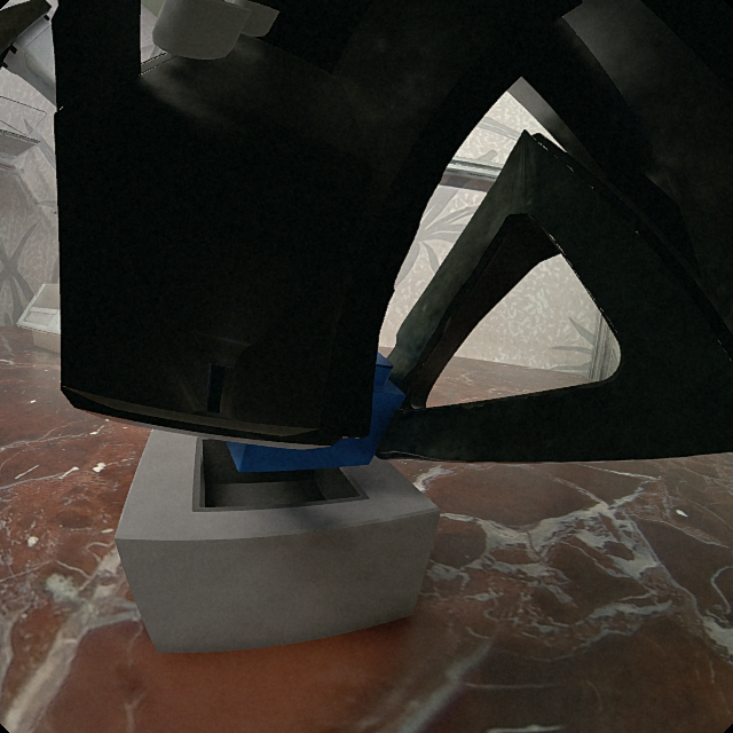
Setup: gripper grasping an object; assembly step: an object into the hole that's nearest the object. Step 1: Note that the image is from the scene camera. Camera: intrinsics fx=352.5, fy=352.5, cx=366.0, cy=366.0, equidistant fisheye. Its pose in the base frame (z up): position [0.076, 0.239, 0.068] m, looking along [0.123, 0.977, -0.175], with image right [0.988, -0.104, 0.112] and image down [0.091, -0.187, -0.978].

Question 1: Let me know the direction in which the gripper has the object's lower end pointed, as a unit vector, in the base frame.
[-0.28, 0.17, -0.94]
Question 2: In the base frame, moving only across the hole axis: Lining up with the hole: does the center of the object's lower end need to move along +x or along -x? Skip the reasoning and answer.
-x
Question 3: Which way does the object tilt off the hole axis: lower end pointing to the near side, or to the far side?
far side
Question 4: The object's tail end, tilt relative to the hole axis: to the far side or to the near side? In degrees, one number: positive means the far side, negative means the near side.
-12
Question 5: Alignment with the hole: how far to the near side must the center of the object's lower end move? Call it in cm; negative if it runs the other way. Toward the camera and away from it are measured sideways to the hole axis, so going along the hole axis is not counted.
0.15
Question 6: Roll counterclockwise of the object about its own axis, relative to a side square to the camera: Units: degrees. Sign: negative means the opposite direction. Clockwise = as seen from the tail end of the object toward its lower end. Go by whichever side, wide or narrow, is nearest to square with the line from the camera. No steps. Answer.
34
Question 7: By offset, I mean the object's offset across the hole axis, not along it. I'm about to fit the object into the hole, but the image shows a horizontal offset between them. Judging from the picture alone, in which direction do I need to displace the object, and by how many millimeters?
Left, 2.6 mm.
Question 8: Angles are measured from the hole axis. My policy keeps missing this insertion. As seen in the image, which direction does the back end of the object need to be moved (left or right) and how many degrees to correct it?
Left, 15 degrees
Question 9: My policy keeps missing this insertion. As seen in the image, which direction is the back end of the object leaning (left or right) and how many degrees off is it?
Right, 15 degrees
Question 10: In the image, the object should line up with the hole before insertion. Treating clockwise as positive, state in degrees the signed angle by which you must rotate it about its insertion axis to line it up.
+15°
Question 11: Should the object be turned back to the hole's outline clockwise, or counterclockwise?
clockwise
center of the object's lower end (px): (281, 422)
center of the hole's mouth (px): (269, 466)
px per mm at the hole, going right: 4.1
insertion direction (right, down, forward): [-0.11, 0.98, 0.18]
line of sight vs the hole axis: 63 deg
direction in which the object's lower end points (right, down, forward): [-0.40, 0.87, 0.29]
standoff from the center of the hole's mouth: 1.07 cm
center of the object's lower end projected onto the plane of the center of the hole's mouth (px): (280, 463)
